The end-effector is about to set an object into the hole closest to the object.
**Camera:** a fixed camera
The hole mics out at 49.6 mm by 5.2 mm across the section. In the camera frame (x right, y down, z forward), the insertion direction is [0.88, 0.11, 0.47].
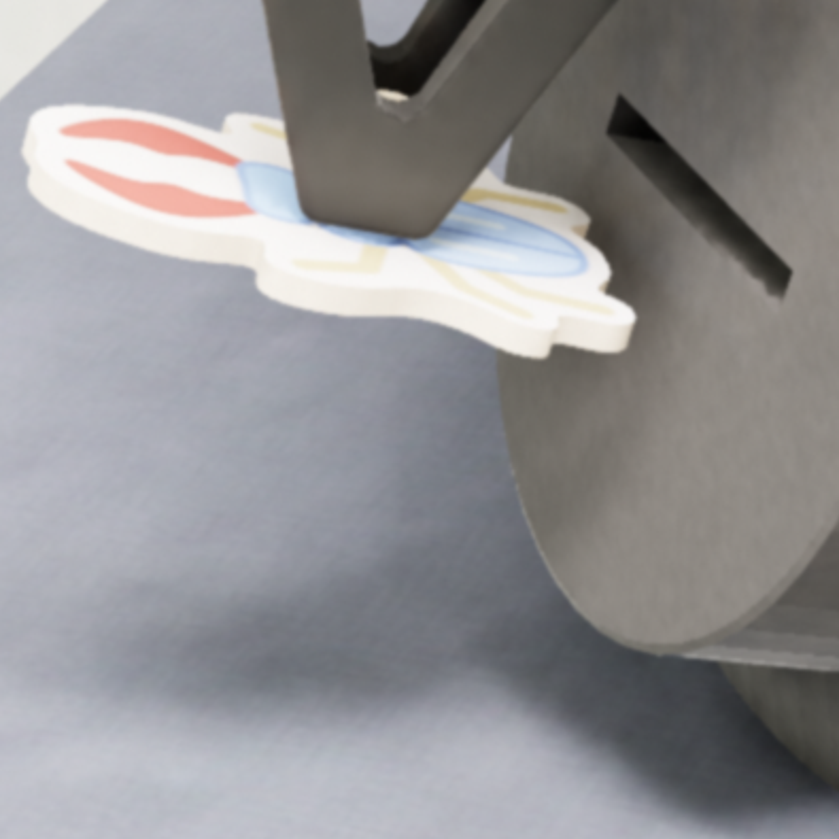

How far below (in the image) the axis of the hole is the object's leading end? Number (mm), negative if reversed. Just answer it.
10

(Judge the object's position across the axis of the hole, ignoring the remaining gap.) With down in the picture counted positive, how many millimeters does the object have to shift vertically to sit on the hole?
-10 mm

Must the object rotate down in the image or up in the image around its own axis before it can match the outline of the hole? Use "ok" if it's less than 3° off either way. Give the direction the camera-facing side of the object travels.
ok

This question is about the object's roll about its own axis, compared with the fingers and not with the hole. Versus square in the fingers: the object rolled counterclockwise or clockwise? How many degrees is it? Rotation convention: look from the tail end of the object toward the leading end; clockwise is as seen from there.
0°

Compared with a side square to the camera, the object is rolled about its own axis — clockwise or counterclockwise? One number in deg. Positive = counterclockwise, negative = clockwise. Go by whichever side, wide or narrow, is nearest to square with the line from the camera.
-21

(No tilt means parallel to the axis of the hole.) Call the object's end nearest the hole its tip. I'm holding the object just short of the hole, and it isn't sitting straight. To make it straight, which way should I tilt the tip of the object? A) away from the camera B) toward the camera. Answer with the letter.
A

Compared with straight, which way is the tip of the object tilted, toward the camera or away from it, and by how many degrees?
Toward the camera, 11°

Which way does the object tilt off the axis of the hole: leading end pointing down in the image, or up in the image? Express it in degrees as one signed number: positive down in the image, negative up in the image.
3

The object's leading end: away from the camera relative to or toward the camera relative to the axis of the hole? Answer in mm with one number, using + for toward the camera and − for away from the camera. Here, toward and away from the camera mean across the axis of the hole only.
-9

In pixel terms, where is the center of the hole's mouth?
(694, 199)

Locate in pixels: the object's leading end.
(607, 277)

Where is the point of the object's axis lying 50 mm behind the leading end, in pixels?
(175, 186)

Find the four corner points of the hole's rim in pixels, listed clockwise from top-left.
(619, 92), (792, 271), (777, 315), (605, 133)

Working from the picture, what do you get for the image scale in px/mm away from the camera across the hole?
4.3

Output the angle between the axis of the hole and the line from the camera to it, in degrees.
62°

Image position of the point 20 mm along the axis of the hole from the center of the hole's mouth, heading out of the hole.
(534, 173)

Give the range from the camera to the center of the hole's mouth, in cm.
44.8 cm

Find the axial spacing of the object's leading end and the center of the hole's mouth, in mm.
5 mm

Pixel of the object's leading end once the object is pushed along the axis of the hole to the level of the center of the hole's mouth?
(642, 282)
